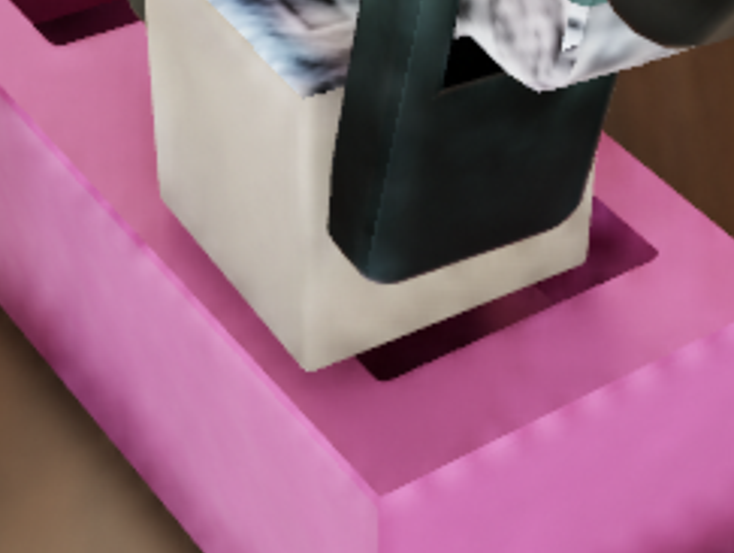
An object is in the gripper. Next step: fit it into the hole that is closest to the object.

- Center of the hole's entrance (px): (436, 228)
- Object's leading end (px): (374, 232)
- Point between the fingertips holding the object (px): (350, 117)
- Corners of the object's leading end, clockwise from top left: (153, 200), (430, 109), (592, 264), (306, 379)
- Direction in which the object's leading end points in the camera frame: [-0.14, 0.78, 0.61]
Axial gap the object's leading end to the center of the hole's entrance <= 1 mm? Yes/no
Yes
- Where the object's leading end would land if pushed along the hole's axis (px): (373, 239)
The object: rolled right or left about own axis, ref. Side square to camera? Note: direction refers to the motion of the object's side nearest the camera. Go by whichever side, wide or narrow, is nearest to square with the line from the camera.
Right
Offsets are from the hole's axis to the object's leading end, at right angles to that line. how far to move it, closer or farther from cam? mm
farther, 2 mm
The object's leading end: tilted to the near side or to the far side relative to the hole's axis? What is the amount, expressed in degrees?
0°
